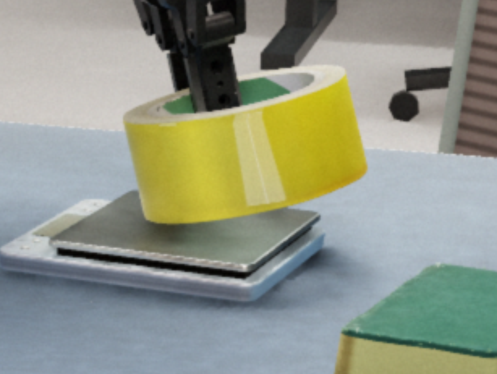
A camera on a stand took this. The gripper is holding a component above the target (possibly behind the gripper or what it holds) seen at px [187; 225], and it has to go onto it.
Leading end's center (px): (257, 191)
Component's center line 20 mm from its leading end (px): (248, 148)
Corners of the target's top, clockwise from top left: (44, 239), (130, 188), (323, 211), (251, 266)
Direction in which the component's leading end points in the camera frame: [0.20, 0.97, 0.16]
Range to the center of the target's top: 116.0 cm
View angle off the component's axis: 79°
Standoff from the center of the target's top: 1.70 cm
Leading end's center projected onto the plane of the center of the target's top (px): (255, 227)
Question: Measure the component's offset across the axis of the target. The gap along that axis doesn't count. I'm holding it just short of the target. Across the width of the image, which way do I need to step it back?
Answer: To the left.
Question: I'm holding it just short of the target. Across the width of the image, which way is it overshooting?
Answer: To the right.
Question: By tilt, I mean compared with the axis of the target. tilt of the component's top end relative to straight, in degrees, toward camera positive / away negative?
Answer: -4°
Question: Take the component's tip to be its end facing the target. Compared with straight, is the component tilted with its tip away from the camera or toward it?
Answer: It's tilted with its tip toward the camera.
